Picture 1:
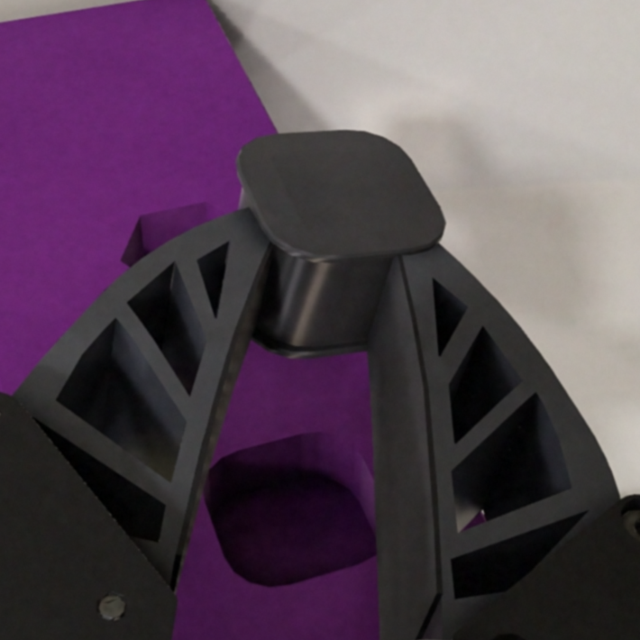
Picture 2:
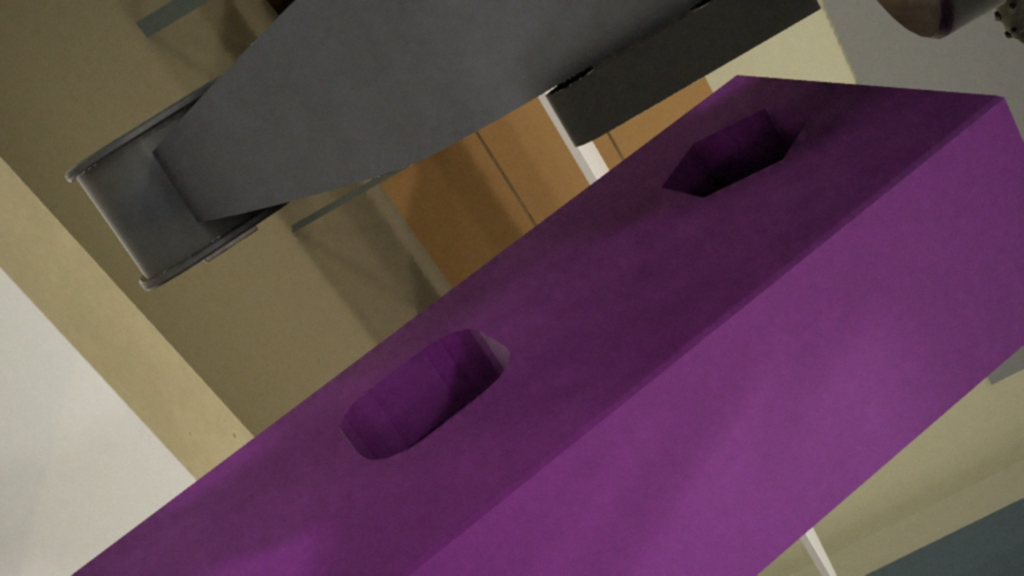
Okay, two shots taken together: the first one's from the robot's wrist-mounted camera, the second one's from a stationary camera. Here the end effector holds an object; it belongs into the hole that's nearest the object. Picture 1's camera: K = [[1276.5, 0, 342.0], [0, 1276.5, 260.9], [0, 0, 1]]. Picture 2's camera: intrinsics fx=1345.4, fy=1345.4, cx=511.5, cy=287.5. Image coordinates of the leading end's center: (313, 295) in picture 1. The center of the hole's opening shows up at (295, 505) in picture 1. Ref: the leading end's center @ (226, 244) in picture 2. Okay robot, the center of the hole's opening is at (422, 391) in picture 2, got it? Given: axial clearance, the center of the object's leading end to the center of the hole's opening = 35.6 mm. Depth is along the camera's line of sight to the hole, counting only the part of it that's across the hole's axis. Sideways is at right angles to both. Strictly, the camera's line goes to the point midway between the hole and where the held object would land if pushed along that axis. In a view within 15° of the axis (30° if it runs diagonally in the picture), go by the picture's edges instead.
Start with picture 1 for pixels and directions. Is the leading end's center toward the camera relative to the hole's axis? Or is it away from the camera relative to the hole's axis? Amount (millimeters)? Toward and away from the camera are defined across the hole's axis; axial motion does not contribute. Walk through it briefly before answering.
Picture 1: leading end at (313, 295), hole at (295, 505)
Picture 2: leading end at (226, 244), hole at (422, 391)
Let g be the gap along the axis, d the offset away from picture 1's camera, and s the offset to the right in picture 1
s ≈ 2.2 mm
In picture 1 it looks 31.1 mm out along the axis: 0.59 g + 0.81 d - 0.01 s = 31.1
In picture 2 it looks 34.6 mm out along the axis: 0.92 g + 0.09 d + 0.39 s = 34.6
Solving: g = 35.4 mm, d = 12.6 mm
So: away, 12.6 mm
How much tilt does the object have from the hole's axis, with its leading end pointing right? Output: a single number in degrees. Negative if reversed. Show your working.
Leading end at (313, 295)
20 mm back along its center line: (339, 194)
If it were straight, that would be at (316, 193)
The difference has a component of 23.7 px right
At about 7.12 px/mm, that's 23.7 / 7.12 = 3.3 mm
Its rear end leans asin(3.3 / 20) = 9° that way, so its leading end points left
So: -9
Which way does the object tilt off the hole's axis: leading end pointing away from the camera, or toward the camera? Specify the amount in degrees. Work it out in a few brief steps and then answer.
Leading end at (313, 295)
20 mm back along its center line: (339, 194)
If it were straight, that would be at (316, 193)
The difference has a component of 1.8 px away from the camera
At about 4.58 px/mm, that's 1.8 / 4.58 = 0.4 mm
Its rear end leans asin(0.4 / 20) = 1° that way, so its leading end points toward the camera
So: toward, 1 degree
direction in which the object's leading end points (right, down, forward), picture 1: [-0.20, 0.73, 0.65]
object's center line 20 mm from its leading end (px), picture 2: (148, 130)
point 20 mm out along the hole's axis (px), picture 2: (354, 290)
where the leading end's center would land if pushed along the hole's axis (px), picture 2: (354, 423)
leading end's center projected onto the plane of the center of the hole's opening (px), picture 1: (310, 444)
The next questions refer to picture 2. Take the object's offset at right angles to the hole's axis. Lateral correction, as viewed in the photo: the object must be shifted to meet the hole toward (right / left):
Right
